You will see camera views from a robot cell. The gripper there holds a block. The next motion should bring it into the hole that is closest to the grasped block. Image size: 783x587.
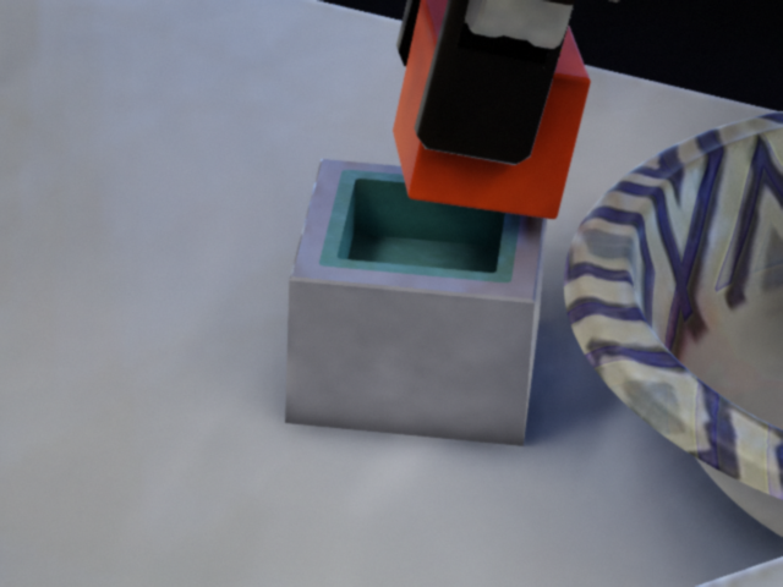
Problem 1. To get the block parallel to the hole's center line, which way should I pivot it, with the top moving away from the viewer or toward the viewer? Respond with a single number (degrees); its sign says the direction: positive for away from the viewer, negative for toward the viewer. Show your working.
If it were straight, the block would be seen about 60° from end-on
It's seen about 66° from end-on
Its top leans 66 - 60 = 6° away from the viewer, so its lower end points toward the viewer
Answer: -6
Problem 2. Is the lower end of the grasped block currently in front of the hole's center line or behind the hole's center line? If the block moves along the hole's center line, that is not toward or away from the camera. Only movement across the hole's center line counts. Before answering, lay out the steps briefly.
Lower end at [472, 176], hole at [424, 224]
Gap along the axis ≈ 6.3 mm
Pushed straight in, it lands at [471, 204]
Its miss has a component of 23.3 px away from the viewer
Scale that way ≈ 2.63 px/mm
Offset = 23.3 / 2.63 = 8.9 mm
Answer: Behind
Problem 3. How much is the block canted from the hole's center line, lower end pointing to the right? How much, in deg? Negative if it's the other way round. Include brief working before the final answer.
Lower end at [472, 176]
10 mm back along its center line: [484, 130]
If it were straight, that would be at [475, 131]
The difference has a component of 8.3 px to the right
At about 5.21 px/mm, that's 8.3 / 5.21 = 1.6 mm
Its top leans asin(1.6 / 10) = 9° that way, so its lower end points to the left
Answer: -9
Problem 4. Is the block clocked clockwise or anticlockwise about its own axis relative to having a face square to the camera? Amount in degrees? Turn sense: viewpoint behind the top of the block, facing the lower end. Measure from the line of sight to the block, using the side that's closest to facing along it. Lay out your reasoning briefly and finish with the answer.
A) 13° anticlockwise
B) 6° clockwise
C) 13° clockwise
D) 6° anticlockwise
Across its lower end, its midline runs from [399, 165] to [545, 186]
Square to the camera, that would run from [399, 158] to [546, 194]
So it's rolled about 13° anticlockwise
Answer: A
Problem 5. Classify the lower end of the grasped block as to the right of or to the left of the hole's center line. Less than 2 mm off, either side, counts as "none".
Right
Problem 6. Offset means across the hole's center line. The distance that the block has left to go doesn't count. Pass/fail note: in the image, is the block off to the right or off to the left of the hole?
Off to the right
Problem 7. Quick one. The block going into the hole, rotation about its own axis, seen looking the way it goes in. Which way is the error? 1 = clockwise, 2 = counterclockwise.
2
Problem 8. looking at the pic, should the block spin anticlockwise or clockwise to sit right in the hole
clockwise
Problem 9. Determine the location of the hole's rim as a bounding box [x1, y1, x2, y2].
[336, 178, 508, 273]
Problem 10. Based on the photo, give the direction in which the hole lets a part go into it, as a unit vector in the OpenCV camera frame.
[-0.04, 0.85, 0.53]
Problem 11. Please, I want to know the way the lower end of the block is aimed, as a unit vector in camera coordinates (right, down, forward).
[-0.20, 0.87, 0.45]
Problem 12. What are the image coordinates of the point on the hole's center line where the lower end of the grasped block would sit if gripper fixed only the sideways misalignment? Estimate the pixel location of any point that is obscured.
[425, 196]
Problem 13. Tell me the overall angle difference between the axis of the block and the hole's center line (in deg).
11°
